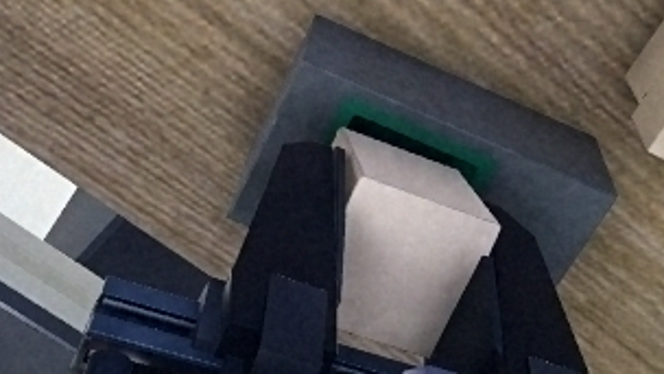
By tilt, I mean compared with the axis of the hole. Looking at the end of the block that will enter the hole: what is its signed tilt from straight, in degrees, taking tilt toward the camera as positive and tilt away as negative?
-14.1°
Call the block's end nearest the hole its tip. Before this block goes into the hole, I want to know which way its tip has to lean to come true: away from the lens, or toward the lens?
Toward the lens
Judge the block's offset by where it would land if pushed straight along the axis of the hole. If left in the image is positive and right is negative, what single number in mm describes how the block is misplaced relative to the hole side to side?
+2.7 mm
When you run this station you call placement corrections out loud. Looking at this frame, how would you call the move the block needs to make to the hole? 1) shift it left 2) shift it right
2
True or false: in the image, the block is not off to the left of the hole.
False
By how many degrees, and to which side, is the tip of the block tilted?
11.7° to the left
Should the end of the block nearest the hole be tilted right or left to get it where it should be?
right
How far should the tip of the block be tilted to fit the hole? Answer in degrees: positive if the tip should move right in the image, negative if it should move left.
+11.7°
